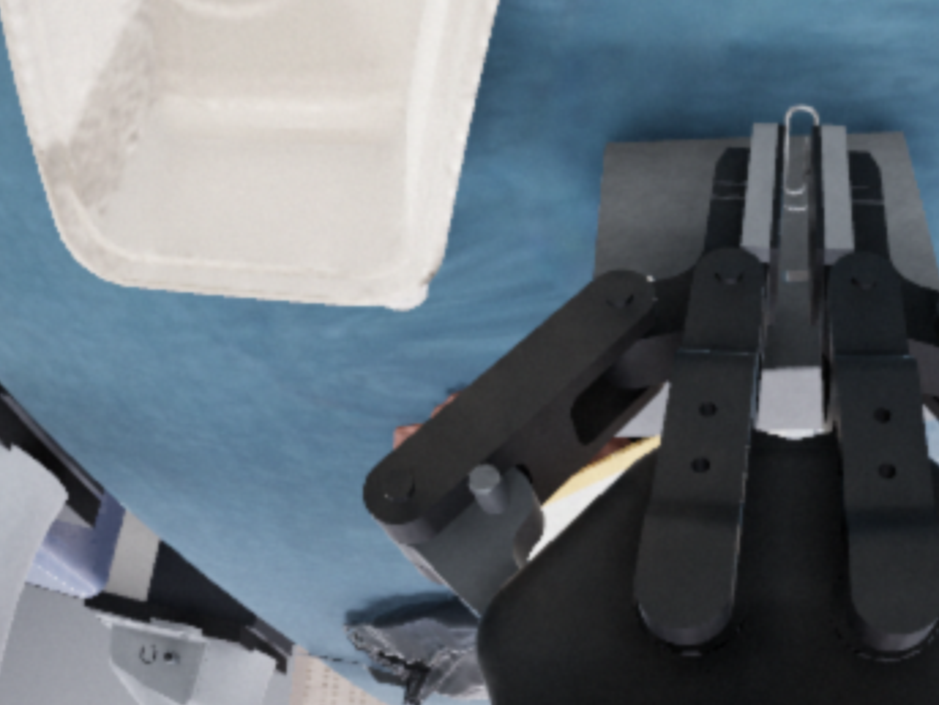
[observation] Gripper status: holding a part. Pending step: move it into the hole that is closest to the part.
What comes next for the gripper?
Swing the part's rear end 3° to the near side, pivoting on its leading end. Turn it 7° counterclockwise, as seen from its rear end. Shift the part 4.0 mm right and 2.0 mm to the far side. Then guide it straight in.

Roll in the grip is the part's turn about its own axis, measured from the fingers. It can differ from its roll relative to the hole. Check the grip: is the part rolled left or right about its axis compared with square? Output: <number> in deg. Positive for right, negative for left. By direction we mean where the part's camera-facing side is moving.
-1

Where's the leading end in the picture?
[794, 210]

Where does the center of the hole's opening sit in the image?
[806, 275]

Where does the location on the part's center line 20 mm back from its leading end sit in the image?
[798, 143]

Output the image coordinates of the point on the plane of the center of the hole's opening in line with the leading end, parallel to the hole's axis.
[790, 280]

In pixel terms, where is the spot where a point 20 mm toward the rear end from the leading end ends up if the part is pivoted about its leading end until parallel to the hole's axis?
[798, 146]

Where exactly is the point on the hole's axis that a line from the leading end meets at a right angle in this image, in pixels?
[812, 205]
